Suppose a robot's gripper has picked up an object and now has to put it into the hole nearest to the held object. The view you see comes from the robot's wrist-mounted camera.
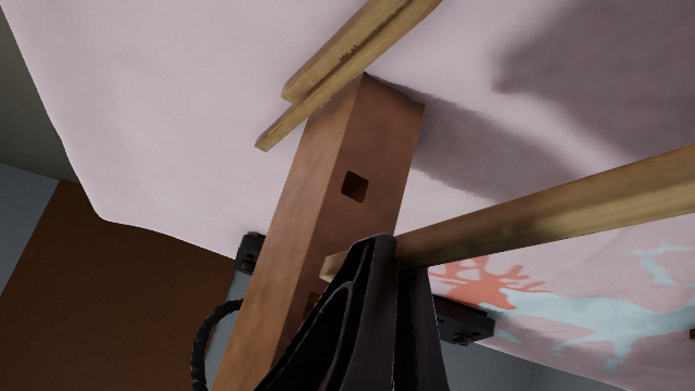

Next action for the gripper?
Twist the object 3 degrees counterclockwise, as seen from its tail end. Move the object 10.0 mm down in the image and 2.9 mm away from the camera. Then guide it straight in.
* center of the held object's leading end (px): [330, 271]
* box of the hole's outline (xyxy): [301, 290, 335, 330]
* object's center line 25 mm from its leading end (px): [380, 259]
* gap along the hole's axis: 17.4 mm
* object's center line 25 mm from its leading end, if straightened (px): [380, 257]
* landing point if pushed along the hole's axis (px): [303, 279]
